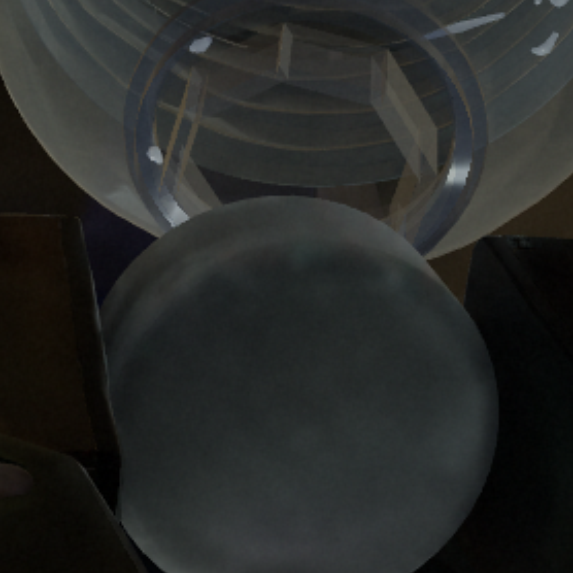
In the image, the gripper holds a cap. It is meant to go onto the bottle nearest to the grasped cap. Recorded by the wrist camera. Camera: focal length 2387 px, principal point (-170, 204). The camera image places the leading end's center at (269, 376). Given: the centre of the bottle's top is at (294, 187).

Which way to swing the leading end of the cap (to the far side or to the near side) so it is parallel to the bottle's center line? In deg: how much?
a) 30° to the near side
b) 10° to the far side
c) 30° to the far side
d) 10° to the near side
d

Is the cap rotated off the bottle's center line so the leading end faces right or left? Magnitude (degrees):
12° left

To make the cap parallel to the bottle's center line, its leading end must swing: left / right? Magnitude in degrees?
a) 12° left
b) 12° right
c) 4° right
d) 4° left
b

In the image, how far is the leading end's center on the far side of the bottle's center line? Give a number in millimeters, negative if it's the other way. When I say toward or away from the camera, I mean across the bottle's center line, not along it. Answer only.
-1

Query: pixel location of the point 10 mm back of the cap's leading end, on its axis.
(296, 440)

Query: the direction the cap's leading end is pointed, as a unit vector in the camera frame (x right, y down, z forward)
[-0.01, -0.35, 0.94]

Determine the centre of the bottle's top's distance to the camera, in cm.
19.2 cm

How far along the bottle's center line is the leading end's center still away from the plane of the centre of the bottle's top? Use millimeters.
28 mm

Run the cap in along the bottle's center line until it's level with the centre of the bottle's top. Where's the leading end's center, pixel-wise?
(288, 181)

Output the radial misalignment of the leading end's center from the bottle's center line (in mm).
1
